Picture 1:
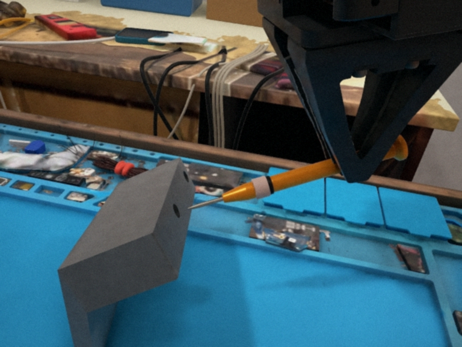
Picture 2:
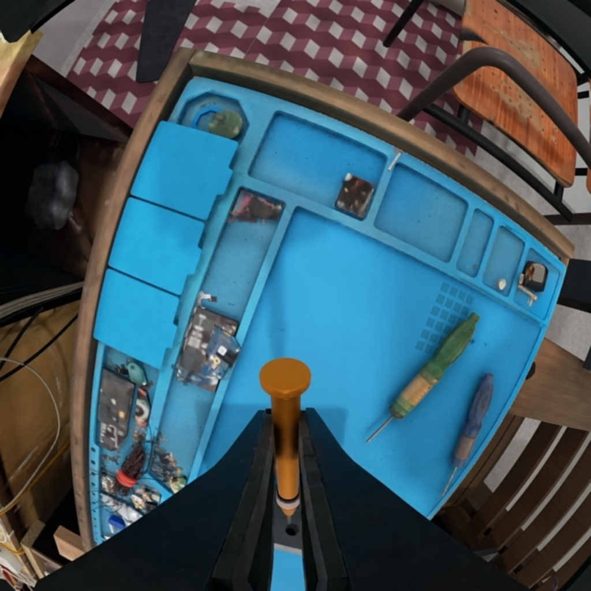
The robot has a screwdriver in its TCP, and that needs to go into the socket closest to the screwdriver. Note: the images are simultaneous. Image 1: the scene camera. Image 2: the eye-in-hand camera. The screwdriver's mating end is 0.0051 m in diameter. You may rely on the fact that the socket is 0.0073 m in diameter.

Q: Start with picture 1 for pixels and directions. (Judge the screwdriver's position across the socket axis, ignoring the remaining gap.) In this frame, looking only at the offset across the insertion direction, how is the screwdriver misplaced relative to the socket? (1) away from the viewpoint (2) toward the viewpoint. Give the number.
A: 1
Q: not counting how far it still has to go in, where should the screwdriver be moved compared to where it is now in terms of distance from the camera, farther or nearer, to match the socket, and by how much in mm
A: nearer, 3 mm
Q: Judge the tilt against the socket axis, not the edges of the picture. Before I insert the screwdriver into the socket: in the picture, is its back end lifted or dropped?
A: Dropped
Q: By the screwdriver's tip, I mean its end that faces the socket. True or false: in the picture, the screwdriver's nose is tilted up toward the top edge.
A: True
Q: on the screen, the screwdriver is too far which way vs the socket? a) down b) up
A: a
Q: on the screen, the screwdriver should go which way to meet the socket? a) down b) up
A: b
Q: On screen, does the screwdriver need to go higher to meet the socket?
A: Yes
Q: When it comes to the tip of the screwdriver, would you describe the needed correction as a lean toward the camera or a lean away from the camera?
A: Away
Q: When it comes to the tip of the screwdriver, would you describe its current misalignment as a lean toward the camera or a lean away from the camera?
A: Toward
